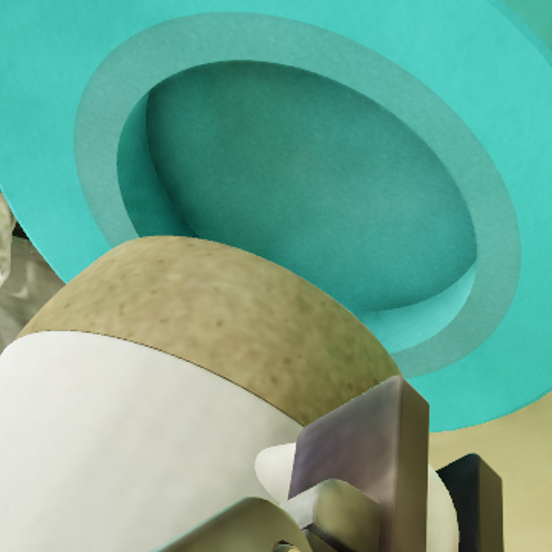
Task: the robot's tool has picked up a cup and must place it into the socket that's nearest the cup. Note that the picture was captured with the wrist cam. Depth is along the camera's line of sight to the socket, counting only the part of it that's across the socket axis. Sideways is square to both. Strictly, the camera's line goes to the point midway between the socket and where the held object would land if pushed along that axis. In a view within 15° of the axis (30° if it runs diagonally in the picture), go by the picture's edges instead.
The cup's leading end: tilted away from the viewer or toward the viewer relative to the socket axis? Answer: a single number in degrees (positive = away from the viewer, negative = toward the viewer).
-8

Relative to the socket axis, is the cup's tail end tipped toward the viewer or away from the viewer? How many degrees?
away, 8 degrees

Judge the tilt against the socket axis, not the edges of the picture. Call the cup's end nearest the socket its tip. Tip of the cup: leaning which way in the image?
Right

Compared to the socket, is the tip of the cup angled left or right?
Right.

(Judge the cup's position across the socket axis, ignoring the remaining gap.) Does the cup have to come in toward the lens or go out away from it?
in

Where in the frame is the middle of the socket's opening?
(296, 229)

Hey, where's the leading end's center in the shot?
(257, 353)

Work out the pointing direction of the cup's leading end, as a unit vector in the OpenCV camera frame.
[0.34, -0.83, 0.44]

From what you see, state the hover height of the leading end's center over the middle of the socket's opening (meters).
0.0274 m

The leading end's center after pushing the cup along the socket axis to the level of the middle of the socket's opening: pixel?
(294, 269)

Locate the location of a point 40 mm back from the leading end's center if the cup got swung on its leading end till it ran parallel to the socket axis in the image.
(193, 499)
